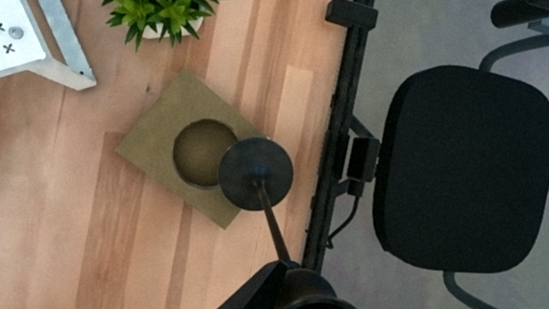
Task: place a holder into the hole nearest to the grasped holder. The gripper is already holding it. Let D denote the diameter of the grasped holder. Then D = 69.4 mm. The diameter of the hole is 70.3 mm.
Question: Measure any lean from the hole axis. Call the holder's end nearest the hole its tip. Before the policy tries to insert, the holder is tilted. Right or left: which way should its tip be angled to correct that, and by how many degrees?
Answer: Left, 6 degrees
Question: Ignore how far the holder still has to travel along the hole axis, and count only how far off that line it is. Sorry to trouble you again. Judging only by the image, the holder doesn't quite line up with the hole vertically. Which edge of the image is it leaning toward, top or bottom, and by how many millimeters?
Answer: Bottom, 16.9 mm
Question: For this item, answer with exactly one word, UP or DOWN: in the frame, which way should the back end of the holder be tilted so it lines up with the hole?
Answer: UP
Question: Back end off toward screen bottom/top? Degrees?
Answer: Toward screen bottom, 7°
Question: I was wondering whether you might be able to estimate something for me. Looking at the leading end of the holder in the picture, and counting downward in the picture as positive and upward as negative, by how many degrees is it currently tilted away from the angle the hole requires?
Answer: -7°
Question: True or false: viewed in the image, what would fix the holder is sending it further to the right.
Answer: False
